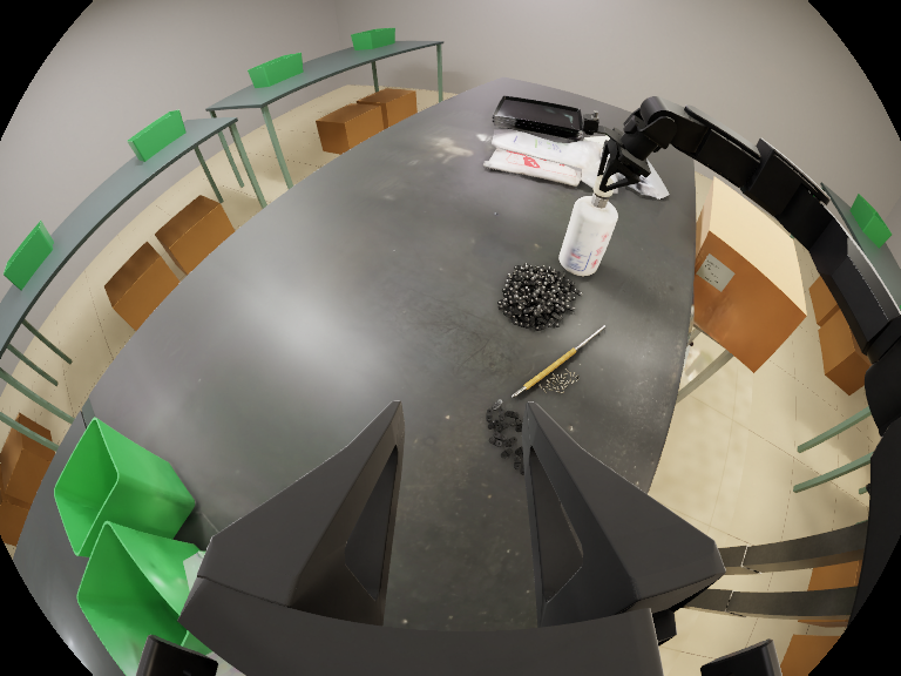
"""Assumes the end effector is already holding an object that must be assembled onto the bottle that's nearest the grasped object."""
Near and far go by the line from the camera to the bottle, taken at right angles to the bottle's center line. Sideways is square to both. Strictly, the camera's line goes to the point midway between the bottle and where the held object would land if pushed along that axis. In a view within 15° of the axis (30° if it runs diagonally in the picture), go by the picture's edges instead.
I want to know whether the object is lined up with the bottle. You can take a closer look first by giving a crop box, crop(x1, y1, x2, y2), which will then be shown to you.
crop(520, 130, 640, 250)
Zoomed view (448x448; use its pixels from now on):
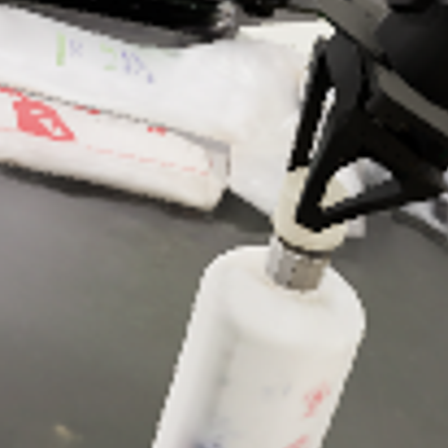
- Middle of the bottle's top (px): (301, 243)
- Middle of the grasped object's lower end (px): (309, 226)
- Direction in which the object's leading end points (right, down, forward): [0.16, 0.45, 0.88]
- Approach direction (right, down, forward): [0.01, 0.54, 0.84]
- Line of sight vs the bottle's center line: 61 degrees
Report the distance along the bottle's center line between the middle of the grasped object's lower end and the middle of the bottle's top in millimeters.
Hard to tell at this size: roughly 0 to 57 mm. A closer look would help.
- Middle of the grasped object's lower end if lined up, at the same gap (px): (305, 230)
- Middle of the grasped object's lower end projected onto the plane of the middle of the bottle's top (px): (304, 239)
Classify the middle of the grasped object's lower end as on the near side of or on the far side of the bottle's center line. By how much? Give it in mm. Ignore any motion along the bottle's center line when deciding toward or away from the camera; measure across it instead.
Hard to tell from this view: probably between 11 mm to the near side and 10 mm to the far side. A closer look or another angle would help.
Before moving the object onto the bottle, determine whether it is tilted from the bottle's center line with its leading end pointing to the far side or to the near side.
Far side
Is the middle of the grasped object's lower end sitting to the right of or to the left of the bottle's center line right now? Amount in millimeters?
Hard to tell from this view: probably between 1 mm left and 9 mm right. I'd look again from closer, or from another side.
